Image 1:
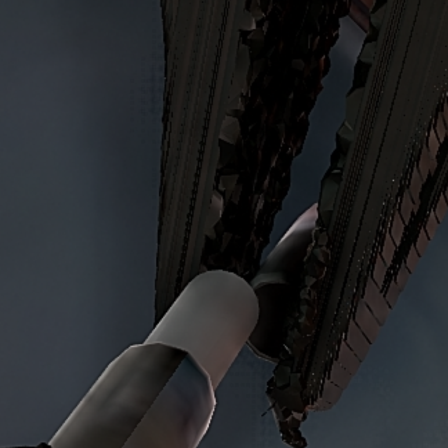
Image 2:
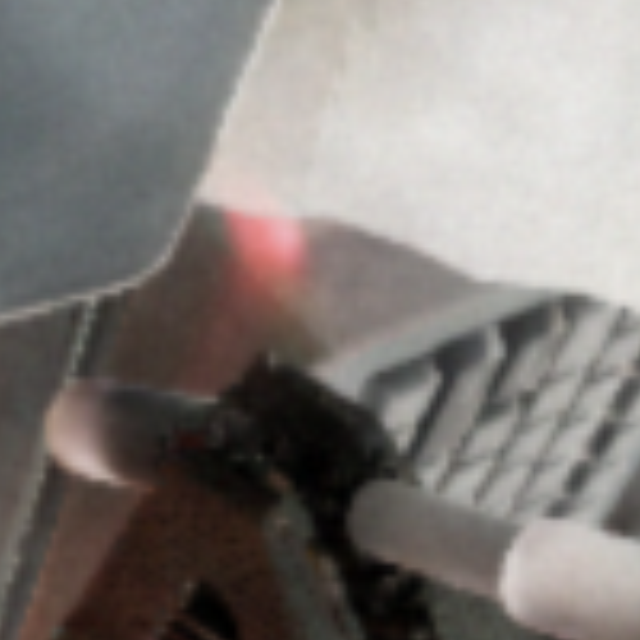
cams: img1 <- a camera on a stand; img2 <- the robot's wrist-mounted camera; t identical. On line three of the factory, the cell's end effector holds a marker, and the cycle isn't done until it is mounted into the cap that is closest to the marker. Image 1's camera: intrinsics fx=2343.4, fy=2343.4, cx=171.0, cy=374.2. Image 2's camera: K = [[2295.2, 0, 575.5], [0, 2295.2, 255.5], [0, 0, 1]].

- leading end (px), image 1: (220, 307)
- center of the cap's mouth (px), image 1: (280, 321)
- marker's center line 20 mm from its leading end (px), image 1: (171, 377)
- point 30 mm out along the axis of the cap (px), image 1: (199, 432)
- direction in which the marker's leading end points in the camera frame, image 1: [0.24, -0.35, 0.91]
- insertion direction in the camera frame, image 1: [0.30, -0.38, 0.87]
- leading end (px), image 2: (377, 515)
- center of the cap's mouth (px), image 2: (221, 453)
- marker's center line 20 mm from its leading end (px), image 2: (508, 560)
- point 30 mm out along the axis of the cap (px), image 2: (407, 492)
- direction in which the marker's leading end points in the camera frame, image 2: [-0.69, -0.14, 0.71]
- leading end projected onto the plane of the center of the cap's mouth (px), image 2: (271, 491)
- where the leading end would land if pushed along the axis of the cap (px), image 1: (267, 249)
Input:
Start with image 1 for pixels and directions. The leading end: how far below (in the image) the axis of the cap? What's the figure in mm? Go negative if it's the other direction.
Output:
-8.1
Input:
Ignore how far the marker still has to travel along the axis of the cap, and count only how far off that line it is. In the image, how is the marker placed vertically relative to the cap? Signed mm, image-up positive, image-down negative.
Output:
+8.1 mm
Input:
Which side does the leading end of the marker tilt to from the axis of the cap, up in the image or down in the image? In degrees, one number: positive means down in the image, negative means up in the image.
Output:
2
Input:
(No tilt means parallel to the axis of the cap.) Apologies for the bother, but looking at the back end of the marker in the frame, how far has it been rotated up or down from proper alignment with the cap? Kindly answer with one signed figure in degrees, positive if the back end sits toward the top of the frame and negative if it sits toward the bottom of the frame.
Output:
+2°
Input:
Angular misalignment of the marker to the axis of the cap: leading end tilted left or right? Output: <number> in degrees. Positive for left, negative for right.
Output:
4
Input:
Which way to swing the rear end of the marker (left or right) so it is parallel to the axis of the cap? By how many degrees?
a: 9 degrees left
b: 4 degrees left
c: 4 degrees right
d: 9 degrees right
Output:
b
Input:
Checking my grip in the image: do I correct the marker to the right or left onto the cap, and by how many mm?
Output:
Right, 1.6 mm
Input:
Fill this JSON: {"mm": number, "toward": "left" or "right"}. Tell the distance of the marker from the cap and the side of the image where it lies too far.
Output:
{"mm": 1.6, "toward": "left"}
